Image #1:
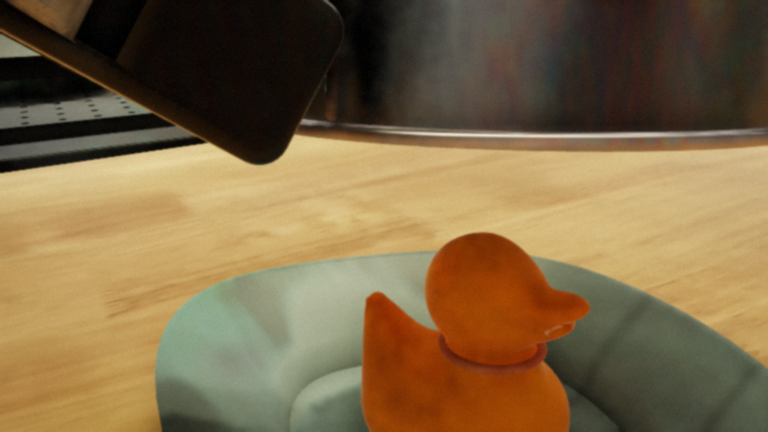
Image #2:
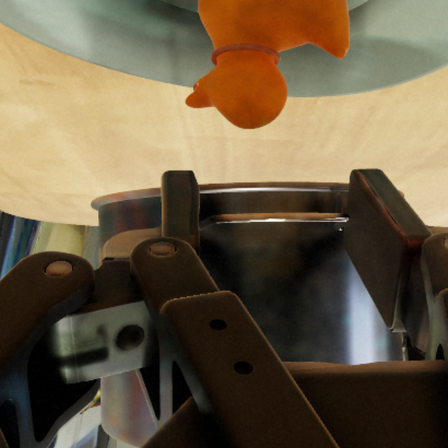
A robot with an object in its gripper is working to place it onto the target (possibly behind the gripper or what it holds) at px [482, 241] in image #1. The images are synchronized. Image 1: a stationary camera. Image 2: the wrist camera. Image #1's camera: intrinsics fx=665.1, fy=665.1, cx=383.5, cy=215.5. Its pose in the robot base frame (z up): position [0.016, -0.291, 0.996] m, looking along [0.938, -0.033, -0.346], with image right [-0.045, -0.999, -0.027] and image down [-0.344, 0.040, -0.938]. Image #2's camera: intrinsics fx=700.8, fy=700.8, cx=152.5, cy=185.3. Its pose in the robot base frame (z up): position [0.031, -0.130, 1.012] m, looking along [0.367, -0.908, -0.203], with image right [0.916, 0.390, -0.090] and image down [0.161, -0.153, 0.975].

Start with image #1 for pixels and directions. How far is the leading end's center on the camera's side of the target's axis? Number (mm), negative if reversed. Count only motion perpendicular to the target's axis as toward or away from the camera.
-4.1

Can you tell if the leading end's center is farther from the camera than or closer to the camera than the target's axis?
farther

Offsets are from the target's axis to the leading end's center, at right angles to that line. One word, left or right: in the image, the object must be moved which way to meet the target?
left

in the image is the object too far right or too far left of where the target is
too far right

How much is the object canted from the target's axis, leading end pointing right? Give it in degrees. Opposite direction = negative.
0

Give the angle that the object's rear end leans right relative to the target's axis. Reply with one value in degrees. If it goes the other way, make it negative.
0

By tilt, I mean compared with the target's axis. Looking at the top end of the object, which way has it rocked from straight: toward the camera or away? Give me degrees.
Away from the camera, 8°
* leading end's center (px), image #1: [511, 121]
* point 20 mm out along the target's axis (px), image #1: [485, 142]
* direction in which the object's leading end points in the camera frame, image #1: [0.00, 0.98, 0.22]
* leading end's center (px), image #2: [243, 199]
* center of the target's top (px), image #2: [247, 123]
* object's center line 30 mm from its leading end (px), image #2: [246, 295]
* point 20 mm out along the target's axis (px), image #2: [243, 186]
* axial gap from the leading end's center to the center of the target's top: 23.0 mm
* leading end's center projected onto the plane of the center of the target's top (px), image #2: [247, 129]
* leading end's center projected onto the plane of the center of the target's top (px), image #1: [506, 234]

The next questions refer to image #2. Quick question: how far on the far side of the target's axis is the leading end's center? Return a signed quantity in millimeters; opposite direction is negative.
6.2
